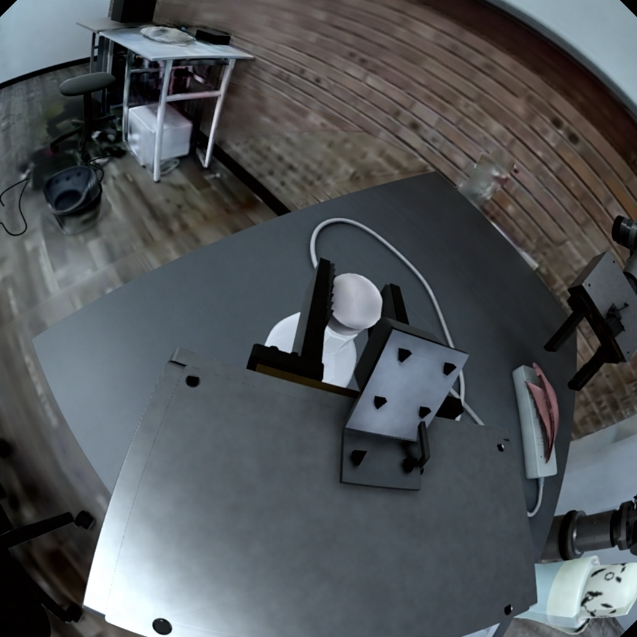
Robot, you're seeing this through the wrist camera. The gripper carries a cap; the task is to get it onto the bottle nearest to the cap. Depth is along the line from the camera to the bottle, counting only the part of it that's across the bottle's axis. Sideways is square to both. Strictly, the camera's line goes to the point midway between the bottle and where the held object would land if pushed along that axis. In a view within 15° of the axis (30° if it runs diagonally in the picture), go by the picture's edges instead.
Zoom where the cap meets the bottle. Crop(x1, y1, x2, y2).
crop(300, 270, 400, 370)
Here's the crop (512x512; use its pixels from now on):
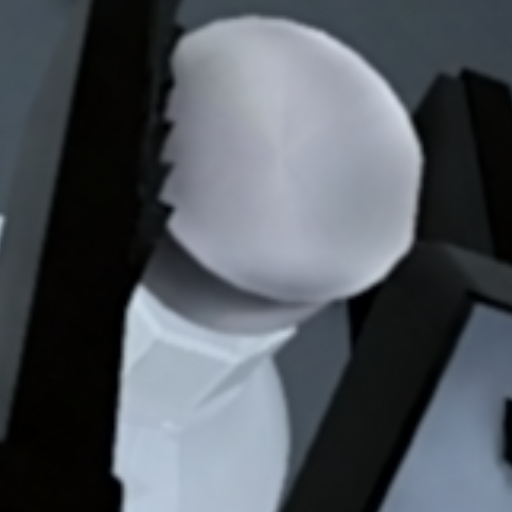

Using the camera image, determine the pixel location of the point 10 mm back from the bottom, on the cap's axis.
(263, 177)

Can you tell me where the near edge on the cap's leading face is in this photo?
(155, 300)

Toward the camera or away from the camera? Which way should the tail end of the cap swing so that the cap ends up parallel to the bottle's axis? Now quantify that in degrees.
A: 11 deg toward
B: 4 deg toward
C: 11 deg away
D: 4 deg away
C

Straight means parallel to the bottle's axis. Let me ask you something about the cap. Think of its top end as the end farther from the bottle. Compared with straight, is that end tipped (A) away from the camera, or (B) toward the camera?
B

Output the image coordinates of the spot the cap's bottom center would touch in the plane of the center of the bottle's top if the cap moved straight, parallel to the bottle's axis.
(215, 231)

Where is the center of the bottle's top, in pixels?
(207, 264)

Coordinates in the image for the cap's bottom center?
(232, 211)

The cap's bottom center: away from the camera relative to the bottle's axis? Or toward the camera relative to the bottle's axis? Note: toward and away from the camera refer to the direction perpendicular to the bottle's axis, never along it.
away

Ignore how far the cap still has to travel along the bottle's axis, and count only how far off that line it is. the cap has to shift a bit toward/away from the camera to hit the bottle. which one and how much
toward, 4.9 mm

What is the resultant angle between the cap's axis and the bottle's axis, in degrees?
11
